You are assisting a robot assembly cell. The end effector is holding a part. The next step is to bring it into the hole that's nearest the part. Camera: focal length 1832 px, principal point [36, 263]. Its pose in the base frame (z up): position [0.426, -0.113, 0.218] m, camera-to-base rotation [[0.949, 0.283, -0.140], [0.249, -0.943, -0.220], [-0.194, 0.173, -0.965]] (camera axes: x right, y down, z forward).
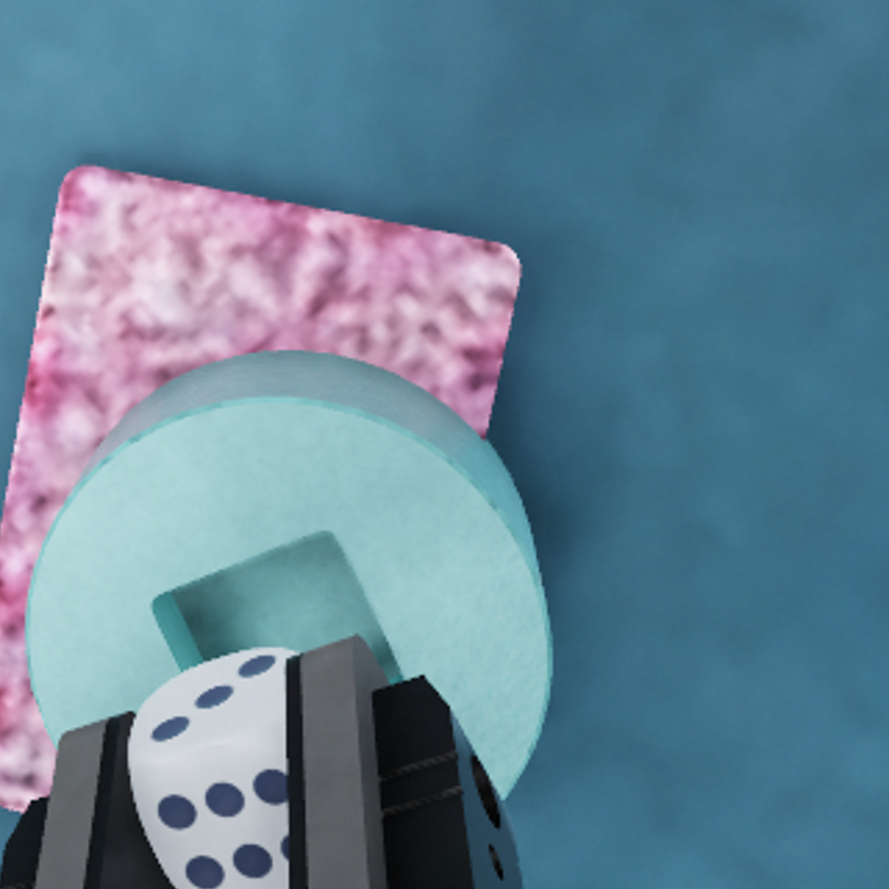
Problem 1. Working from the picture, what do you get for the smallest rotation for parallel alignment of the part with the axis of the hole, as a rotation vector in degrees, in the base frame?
[-6, -1, 0]

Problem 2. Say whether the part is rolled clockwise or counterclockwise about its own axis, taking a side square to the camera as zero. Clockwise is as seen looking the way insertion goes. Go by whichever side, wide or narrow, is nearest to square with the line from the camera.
counterclockwise

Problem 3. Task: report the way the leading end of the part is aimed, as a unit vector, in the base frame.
[-0.02, 0.11, -0.99]

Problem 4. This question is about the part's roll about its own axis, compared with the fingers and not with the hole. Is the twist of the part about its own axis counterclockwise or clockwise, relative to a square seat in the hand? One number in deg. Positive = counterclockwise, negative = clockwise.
-2

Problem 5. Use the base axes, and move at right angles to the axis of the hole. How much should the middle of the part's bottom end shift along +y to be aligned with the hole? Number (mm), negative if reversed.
0

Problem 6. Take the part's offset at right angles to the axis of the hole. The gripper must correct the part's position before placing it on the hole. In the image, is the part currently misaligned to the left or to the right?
To the left

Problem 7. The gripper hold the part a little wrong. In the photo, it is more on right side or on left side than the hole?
Left side

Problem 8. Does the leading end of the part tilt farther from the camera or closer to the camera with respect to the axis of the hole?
closer

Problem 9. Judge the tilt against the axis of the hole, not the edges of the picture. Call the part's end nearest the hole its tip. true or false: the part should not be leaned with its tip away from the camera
false

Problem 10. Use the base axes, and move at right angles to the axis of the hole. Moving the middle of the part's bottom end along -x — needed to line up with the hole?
no

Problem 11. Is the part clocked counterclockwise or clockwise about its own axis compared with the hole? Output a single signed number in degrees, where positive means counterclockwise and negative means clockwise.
-3

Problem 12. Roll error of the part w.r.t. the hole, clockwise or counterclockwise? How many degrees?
3° clockwise

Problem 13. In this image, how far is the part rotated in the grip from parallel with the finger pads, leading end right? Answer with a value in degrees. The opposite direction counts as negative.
-1

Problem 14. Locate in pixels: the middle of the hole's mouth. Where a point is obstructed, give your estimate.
[280, 652]

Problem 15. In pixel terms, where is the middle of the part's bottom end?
[258, 727]

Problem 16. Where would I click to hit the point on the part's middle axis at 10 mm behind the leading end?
[249, 782]

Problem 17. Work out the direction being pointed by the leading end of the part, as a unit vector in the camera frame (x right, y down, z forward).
[0.20, -0.28, 0.94]

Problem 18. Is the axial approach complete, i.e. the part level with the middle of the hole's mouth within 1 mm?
no

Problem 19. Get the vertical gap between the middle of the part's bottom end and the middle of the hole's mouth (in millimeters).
20

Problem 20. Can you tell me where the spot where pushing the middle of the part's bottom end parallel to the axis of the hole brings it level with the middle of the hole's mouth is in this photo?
[272, 650]
